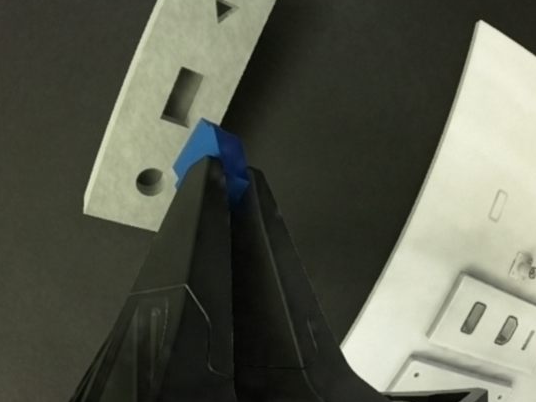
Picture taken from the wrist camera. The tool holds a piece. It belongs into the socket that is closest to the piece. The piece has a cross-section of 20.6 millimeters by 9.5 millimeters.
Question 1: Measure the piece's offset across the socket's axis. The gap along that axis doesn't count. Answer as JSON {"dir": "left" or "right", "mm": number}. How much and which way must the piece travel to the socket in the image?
{"dir": "right", "mm": 11.0}
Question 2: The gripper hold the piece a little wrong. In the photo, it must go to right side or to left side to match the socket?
Right side
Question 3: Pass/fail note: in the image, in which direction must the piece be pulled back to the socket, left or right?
Right
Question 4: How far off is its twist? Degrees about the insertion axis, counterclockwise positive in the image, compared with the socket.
-6
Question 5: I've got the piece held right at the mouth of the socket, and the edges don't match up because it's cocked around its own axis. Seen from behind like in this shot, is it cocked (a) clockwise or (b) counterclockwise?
a
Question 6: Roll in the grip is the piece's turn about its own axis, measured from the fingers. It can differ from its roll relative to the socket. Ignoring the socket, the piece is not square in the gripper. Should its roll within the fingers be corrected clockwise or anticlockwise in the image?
Anticlockwise
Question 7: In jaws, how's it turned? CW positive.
+5°
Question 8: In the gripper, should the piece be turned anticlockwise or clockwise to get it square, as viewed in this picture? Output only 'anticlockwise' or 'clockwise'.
anticlockwise
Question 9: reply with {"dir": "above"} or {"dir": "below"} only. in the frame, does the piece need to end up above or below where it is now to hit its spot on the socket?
{"dir": "below"}
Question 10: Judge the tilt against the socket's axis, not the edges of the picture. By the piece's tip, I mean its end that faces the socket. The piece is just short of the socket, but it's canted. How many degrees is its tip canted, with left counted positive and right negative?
+5°
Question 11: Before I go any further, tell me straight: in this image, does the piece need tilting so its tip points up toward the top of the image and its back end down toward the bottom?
No
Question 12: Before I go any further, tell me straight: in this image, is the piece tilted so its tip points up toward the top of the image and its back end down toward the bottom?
Yes
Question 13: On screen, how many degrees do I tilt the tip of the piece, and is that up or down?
7°, down
